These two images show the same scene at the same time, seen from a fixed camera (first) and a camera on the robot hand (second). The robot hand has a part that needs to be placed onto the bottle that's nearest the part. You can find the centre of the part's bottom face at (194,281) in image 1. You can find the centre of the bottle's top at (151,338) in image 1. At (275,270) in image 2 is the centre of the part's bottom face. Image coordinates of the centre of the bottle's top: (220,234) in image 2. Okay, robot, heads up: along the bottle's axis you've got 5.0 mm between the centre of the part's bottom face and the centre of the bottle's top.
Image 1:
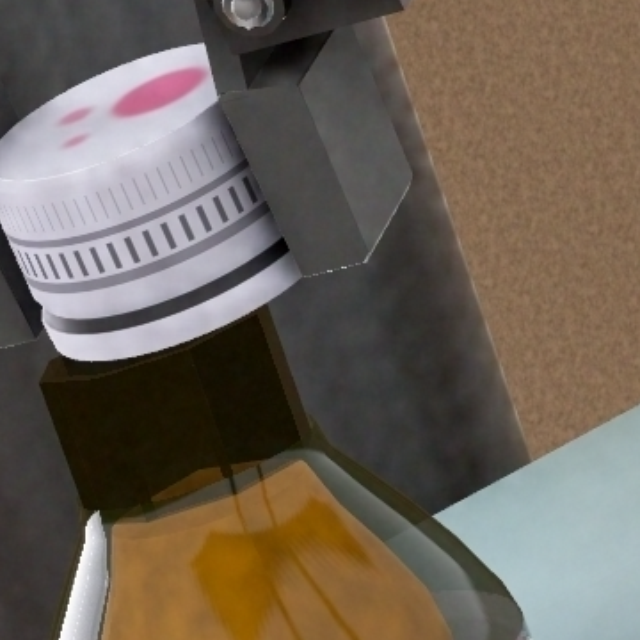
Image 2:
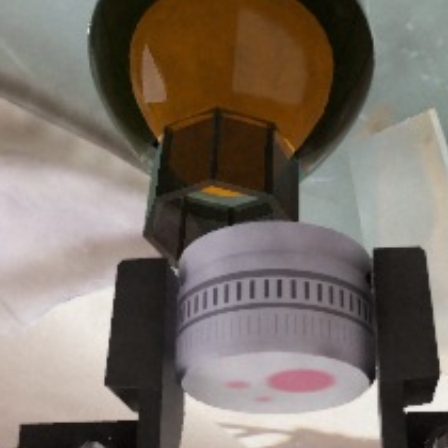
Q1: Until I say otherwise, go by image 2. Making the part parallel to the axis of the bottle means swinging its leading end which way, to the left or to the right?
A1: right
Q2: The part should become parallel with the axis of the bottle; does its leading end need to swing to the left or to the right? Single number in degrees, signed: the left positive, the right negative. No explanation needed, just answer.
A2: -2
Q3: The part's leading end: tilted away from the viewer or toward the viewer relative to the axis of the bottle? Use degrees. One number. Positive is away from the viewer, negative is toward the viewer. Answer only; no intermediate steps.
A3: -10
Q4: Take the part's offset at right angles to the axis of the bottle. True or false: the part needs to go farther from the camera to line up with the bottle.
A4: False
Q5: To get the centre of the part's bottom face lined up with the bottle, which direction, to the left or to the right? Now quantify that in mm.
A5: left, 8.5 mm
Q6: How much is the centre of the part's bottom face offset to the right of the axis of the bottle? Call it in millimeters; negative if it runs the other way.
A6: 8.5
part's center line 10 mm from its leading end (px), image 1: (153,189)
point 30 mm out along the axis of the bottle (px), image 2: (208,411)
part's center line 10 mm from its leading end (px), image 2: (275,331)
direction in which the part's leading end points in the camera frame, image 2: [0.00, -0.91, 0.40]
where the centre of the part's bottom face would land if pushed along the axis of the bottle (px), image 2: (275,244)
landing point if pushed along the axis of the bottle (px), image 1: (211,330)
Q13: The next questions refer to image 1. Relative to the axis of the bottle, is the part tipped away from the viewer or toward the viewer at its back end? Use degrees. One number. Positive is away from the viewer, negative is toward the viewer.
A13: -9
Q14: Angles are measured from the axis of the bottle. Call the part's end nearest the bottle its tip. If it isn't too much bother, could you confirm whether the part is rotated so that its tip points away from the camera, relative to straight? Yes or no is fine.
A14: Yes
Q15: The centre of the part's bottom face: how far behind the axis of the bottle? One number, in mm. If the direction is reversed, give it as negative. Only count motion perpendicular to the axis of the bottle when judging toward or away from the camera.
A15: -6.6
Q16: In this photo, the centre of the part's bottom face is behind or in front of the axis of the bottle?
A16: in front
